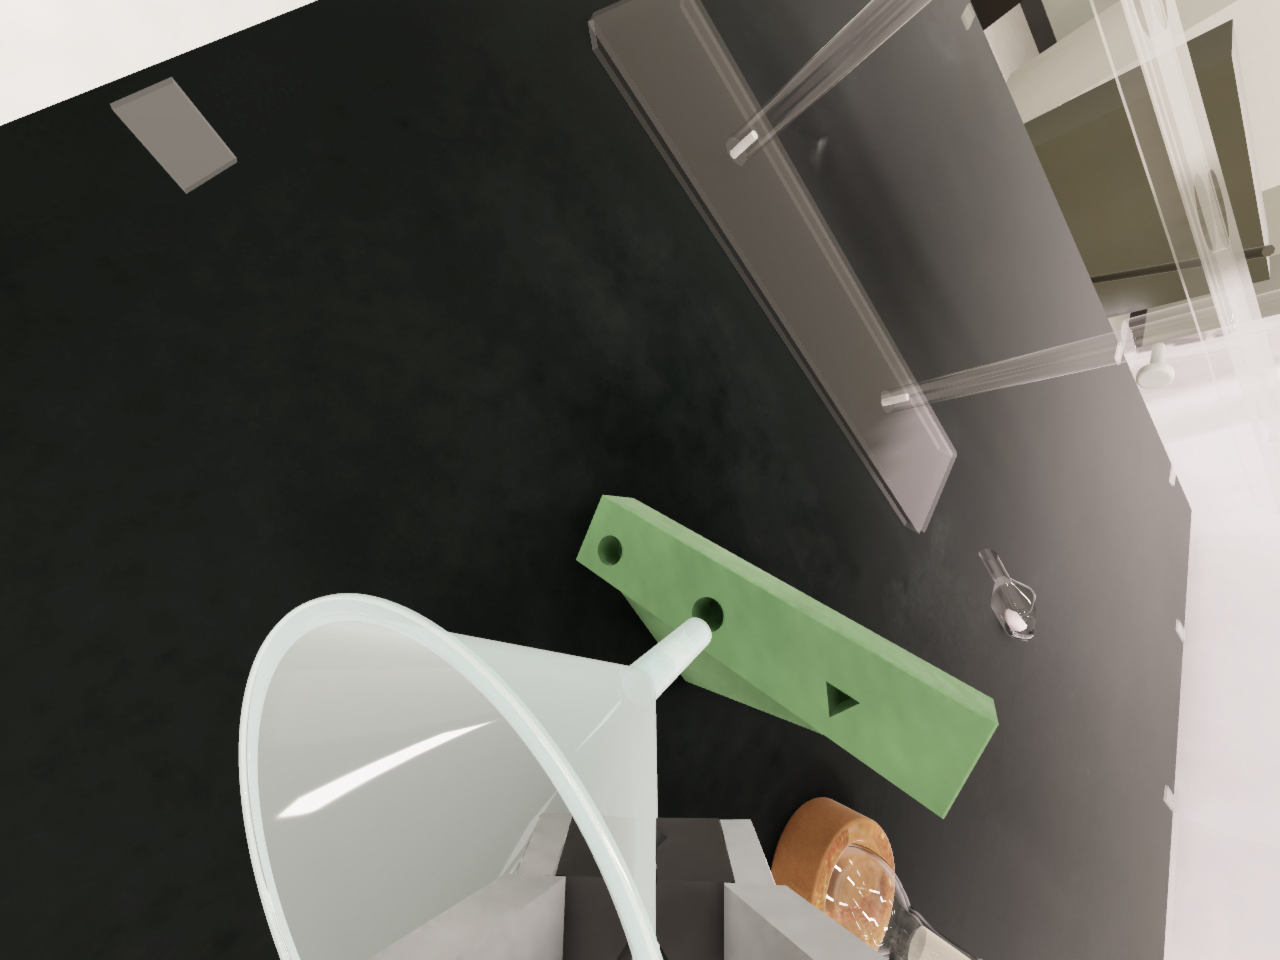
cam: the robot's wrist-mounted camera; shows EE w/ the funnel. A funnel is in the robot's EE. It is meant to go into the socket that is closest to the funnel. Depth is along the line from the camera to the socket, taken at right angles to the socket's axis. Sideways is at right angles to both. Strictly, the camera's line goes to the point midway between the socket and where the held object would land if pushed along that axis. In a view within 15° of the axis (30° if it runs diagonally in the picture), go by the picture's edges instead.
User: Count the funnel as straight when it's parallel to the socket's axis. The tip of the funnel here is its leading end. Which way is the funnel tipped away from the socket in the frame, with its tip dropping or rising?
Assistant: rising
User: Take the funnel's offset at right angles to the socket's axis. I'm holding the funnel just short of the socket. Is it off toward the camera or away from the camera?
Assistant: It's off toward the camera.
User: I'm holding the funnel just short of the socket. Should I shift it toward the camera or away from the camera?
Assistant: I should shift it away from the camera.
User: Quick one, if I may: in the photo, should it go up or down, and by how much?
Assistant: Up, 4.4 mm
